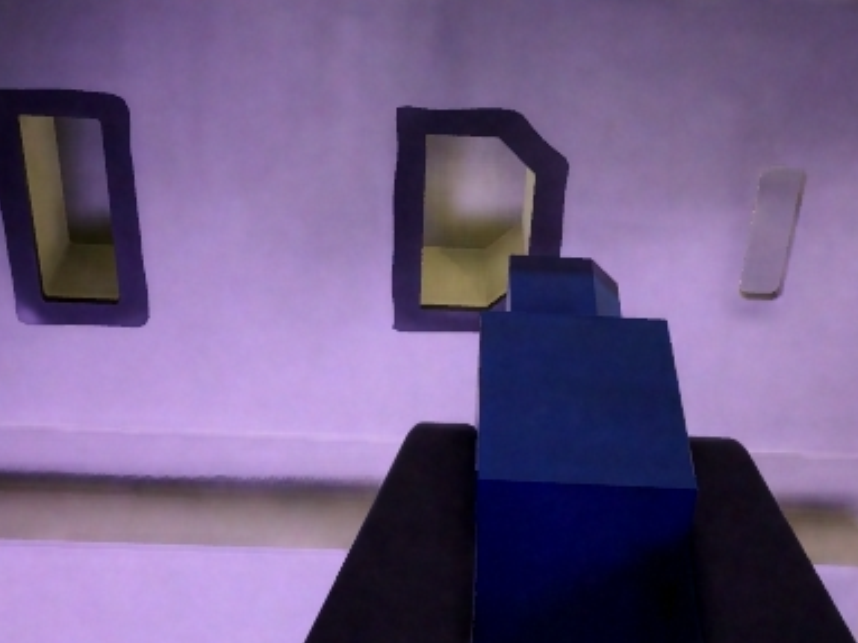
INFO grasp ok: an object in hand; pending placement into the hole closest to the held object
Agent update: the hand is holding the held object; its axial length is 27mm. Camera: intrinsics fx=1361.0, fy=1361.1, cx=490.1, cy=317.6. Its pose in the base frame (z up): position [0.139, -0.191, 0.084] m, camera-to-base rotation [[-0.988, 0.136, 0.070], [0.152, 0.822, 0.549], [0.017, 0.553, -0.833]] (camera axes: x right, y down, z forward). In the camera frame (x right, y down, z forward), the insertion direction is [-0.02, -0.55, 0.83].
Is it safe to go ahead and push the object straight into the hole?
Not yet. Shift the object 6 mm left and 4 mm farther from the camera. Then guide it straight in.
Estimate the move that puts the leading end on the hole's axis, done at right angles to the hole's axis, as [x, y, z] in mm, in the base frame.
[6.2, 3.2, 0.0]
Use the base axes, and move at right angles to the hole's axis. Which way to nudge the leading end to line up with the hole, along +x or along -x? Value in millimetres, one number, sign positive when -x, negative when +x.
-6
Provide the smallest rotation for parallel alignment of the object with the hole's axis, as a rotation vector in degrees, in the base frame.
[1, -1, 0]
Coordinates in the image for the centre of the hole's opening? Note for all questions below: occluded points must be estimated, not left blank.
(477, 227)
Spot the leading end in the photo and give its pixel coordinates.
(555, 349)
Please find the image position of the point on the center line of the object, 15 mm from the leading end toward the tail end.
(563, 484)
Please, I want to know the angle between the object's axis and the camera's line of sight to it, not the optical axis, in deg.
36
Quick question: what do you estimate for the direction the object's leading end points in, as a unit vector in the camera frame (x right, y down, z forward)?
[0.01, -0.57, 0.82]
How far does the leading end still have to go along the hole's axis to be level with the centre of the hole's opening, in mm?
25 mm
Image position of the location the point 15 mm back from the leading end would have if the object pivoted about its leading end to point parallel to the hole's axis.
(568, 480)
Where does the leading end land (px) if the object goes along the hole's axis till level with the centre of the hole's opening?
(539, 188)
